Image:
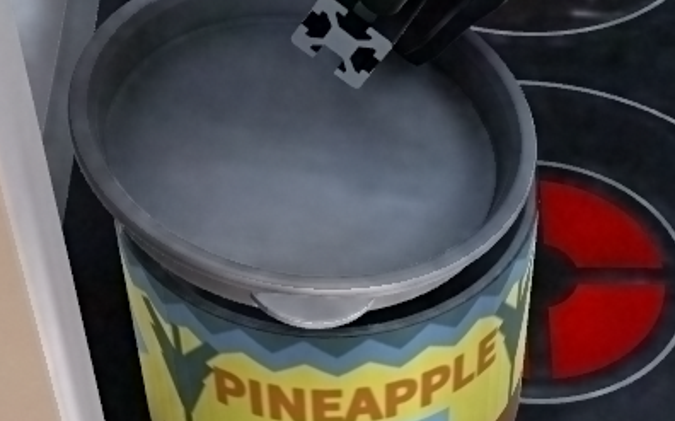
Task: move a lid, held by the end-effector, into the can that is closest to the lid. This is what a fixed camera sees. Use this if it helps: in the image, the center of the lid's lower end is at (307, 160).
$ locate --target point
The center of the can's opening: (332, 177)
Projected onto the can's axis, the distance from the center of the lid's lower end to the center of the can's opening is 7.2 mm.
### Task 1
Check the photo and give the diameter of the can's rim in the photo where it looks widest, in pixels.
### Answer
402 px

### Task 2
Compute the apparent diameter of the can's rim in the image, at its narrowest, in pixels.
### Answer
279 px

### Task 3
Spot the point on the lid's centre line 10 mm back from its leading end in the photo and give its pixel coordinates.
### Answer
(313, 113)

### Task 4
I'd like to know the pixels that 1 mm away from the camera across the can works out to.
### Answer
4.7

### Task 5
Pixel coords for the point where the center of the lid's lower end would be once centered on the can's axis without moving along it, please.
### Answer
(331, 144)

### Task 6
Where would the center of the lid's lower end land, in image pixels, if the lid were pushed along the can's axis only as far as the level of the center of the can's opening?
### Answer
(309, 193)

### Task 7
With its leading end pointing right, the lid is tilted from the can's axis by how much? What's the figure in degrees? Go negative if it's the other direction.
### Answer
-7

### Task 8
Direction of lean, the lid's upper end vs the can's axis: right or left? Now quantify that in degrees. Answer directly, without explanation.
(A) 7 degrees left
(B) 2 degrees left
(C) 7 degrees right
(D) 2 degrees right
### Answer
C

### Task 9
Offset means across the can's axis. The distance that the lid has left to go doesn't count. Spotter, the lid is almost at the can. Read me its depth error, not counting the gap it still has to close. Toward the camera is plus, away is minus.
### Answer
+3.2 mm

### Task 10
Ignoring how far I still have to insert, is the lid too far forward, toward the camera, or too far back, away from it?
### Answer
It's too far forward.

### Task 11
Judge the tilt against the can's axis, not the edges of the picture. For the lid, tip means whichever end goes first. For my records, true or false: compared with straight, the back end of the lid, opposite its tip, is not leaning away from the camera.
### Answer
True

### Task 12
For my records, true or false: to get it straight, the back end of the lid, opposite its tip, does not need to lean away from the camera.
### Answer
False
